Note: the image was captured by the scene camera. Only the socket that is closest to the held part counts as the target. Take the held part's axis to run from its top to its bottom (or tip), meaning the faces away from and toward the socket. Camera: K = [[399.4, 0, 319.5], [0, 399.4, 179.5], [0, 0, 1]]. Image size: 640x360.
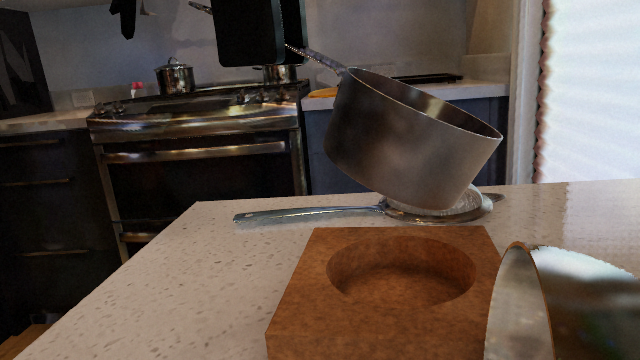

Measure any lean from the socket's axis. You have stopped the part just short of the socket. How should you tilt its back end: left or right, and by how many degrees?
Left, 27°

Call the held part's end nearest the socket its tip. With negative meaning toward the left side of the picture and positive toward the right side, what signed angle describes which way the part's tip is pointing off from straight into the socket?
-27°

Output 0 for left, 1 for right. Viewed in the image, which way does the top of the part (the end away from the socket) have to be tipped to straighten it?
0

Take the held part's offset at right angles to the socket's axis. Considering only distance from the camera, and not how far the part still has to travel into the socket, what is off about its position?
It is too close to the camera

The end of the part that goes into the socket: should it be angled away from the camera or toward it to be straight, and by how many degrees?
Toward the camera, 4°

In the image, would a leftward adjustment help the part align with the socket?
No
